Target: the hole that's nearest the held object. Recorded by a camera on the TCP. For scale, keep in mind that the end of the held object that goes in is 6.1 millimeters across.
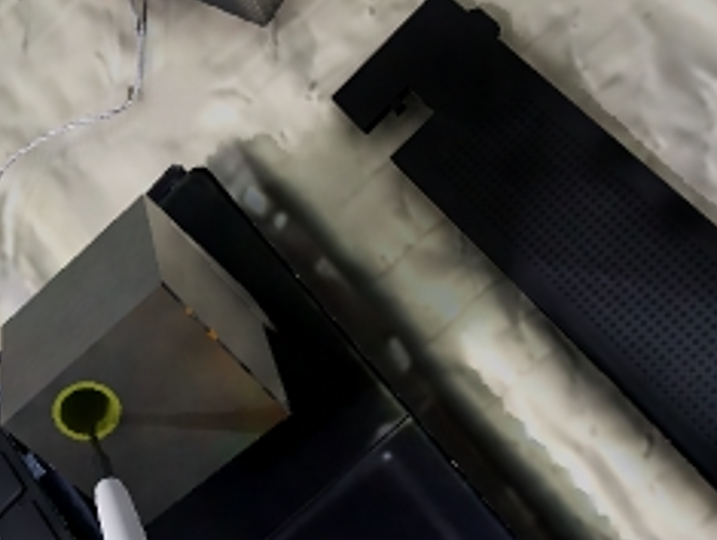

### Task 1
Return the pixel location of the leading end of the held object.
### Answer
(88, 423)
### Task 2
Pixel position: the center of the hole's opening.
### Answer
(87, 411)
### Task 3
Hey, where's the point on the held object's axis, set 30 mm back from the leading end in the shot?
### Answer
(121, 526)
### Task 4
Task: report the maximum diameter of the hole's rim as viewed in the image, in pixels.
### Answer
54 px
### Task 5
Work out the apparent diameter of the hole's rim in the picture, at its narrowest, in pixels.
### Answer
47 px
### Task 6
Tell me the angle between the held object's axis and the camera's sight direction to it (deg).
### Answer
42°
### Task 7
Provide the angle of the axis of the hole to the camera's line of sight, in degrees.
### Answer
32°
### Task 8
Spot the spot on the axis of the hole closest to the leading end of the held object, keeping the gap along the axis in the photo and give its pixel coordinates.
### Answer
(87, 416)
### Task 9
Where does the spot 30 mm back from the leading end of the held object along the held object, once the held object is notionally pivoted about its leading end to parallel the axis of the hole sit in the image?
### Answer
(96, 512)
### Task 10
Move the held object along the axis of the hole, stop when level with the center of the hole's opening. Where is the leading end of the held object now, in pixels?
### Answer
(88, 418)
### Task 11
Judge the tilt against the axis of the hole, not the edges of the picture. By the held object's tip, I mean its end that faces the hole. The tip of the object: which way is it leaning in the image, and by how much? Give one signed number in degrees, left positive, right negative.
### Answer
8°
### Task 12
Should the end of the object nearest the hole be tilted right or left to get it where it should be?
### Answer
right
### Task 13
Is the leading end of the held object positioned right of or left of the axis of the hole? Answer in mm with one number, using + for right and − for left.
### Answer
+0.2
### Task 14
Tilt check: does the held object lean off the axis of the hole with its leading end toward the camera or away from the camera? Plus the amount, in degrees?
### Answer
toward, 9°
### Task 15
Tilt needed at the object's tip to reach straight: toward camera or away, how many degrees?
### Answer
Away, 9°
